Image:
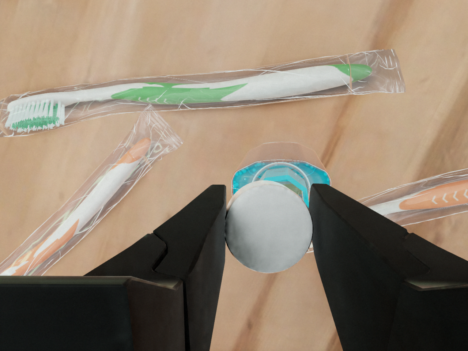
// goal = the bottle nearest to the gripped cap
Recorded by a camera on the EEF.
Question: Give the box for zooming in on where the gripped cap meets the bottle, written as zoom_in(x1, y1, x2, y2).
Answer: zoom_in(180, 120, 350, 290)
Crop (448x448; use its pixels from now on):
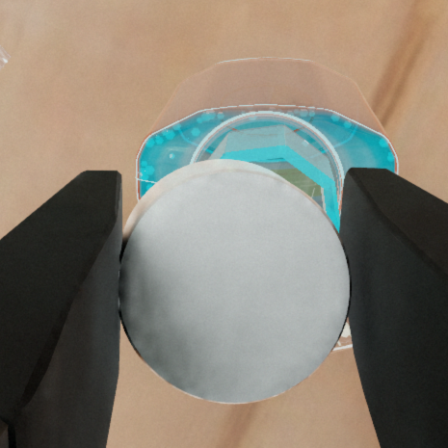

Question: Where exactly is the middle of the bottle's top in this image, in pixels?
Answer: [265, 220]

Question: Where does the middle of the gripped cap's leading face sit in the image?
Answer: [222, 263]

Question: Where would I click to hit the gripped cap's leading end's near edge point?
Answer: [230, 159]

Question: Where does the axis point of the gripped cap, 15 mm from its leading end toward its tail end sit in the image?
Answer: [231, 282]

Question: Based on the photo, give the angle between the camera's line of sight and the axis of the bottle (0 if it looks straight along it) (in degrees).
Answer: 14.6°

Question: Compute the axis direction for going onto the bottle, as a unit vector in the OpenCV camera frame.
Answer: [0.12, -0.18, 0.98]

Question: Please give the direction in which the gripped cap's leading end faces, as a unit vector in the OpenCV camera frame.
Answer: [0.02, -0.01, 1.00]

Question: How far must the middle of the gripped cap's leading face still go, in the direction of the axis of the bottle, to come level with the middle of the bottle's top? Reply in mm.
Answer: Unclear from nearly end-on: probably 2 to 15 mm. A side view would settle it.

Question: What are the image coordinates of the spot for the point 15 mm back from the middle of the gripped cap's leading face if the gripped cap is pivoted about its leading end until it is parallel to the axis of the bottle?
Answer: [215, 309]

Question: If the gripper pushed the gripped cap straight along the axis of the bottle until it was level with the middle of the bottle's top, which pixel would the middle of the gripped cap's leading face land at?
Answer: [224, 249]

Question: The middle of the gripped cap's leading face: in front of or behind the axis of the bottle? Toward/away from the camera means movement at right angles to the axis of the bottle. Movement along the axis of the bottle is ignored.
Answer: behind

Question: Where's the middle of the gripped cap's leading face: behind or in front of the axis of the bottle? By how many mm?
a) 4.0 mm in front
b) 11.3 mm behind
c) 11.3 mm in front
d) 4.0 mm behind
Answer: d

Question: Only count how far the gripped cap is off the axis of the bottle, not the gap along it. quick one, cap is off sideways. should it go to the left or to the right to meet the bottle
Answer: to the right

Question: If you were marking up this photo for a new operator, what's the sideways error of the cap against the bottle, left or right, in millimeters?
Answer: Left, 4.3 mm

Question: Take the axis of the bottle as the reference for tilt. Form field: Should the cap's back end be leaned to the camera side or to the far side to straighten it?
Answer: The back end should be leaned 10.4° to the far side.

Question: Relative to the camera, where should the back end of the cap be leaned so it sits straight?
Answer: Away from the camera

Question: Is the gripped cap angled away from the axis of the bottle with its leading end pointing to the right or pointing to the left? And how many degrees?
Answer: left, 5.0°

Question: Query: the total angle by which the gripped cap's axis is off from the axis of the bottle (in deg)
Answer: 11.6°
